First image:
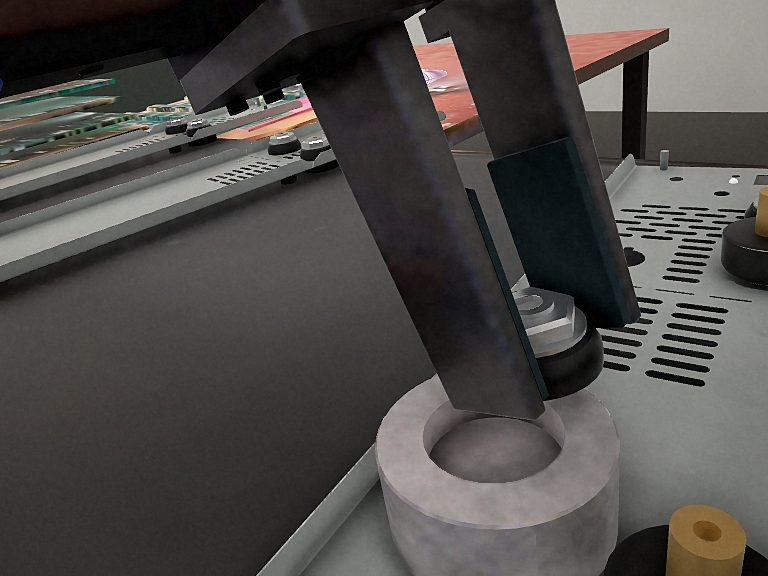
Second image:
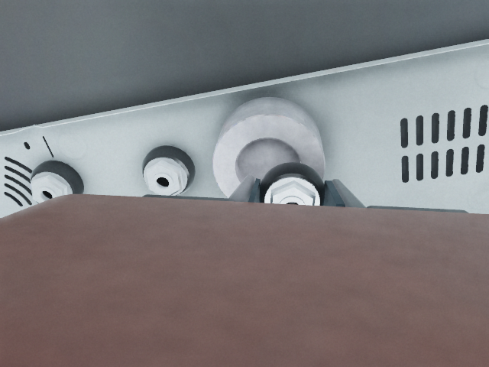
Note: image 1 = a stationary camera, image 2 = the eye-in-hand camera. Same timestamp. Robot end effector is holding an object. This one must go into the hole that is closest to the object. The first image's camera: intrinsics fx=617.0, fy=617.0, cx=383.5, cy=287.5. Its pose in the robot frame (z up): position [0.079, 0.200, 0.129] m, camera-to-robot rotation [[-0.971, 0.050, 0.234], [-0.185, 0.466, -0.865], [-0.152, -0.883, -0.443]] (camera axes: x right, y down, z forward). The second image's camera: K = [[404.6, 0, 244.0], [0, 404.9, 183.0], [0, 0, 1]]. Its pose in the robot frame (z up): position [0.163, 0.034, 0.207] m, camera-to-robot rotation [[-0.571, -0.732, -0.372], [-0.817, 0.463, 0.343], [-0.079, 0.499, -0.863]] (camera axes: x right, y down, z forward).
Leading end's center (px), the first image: (533, 361)
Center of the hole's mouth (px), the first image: (492, 431)
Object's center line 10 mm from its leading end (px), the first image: (528, 322)
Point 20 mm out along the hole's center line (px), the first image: (485, 358)
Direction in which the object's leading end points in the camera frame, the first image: [0.21, 0.89, 0.41]
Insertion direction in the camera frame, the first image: [0.15, 0.88, 0.44]
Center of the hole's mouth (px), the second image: (268, 168)
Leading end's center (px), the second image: (291, 192)
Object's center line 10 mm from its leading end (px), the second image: (292, 202)
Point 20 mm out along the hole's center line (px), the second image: (266, 189)
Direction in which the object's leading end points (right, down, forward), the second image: [0.10, -0.45, 0.89]
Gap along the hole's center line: 14 mm
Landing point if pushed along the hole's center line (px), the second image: (291, 176)
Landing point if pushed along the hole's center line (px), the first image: (536, 412)
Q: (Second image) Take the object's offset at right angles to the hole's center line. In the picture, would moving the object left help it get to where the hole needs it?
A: Yes
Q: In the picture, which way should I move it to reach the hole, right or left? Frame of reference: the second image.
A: left
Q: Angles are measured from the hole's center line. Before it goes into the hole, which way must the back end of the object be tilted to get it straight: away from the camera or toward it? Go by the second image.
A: The back end must be tilted 3° away from the camera.
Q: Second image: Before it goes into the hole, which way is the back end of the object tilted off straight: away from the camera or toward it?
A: The back end is tilted 3° toward the camera.
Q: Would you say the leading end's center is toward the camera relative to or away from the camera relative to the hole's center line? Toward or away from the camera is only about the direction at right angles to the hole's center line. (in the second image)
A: Away
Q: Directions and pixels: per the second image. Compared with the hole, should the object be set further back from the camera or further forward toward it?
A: Further forward
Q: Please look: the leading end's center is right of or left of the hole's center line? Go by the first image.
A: Right
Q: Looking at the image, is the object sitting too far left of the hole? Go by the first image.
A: No
